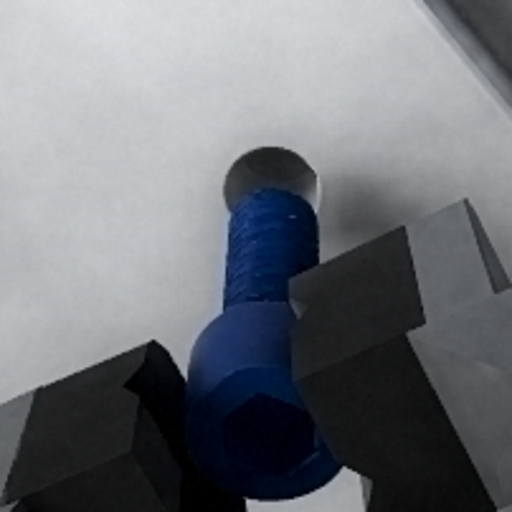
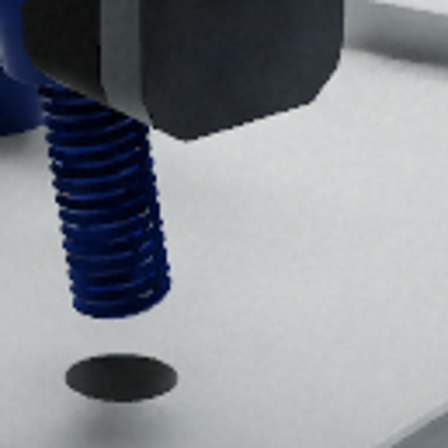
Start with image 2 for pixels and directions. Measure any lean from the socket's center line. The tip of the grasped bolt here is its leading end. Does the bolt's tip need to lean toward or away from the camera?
It needs to lean toward the camera.
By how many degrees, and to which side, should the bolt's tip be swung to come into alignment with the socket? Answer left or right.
8 degrees, left
